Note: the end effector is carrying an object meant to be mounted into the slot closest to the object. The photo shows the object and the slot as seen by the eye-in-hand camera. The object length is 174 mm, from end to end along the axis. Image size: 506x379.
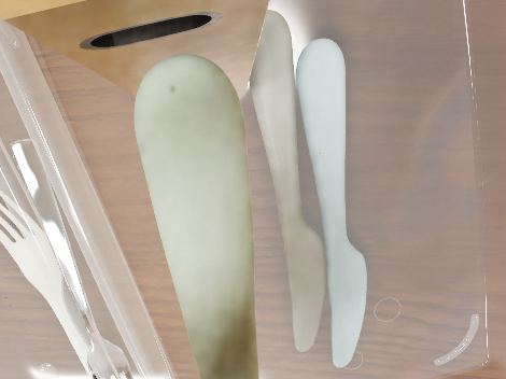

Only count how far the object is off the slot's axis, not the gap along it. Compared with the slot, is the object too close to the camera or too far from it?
Too far
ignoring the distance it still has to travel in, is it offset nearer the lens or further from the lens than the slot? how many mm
further from the lens, 3.2 mm
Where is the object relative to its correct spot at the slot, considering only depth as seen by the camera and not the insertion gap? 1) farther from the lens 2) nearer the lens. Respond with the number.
1
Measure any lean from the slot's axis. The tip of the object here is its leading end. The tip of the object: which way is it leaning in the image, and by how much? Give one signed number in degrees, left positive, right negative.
-2°
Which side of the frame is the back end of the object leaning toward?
Left
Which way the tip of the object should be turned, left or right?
It should be turned to the left.
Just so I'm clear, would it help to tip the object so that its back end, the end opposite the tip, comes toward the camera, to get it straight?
No
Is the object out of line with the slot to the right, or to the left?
right
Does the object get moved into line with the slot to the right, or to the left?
left
